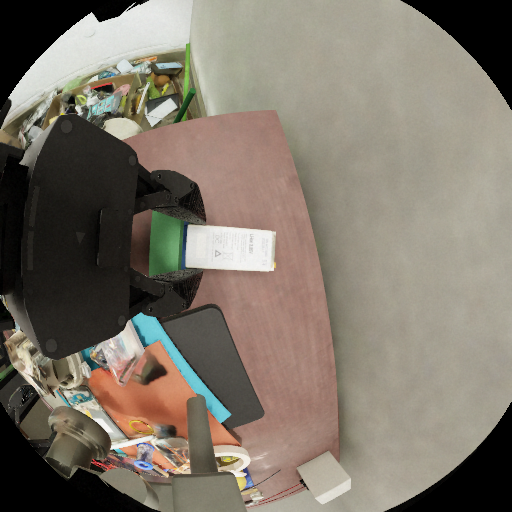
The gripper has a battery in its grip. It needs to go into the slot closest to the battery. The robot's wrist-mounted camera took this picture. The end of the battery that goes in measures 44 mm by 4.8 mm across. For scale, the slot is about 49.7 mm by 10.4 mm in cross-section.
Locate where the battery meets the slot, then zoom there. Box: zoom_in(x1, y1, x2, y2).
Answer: zoom_in(140, 150, 290, 300)
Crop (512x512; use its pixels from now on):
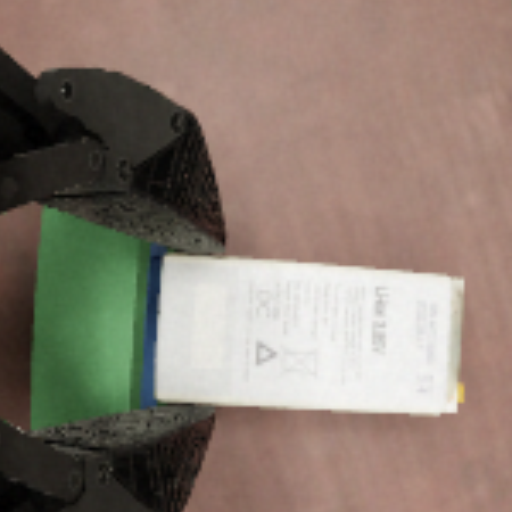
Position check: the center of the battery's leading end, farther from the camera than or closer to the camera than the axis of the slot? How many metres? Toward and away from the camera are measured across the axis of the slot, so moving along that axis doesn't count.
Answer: Unclear from this view: somewhere between 0.0130 m closer and 0.0020 m closer. I'd look again from closer, or from another side.
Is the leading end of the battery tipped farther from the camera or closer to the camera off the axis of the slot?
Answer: Closer
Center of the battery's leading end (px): (157, 326)
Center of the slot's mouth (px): (152, 335)
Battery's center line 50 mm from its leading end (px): (322, 337)
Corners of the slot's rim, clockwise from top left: (150, 253), (164, 257), (155, 413), (141, 417)
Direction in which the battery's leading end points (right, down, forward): [-0.97, -0.06, -0.25]
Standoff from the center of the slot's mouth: 0.0050 m
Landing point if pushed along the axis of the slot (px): (142, 325)
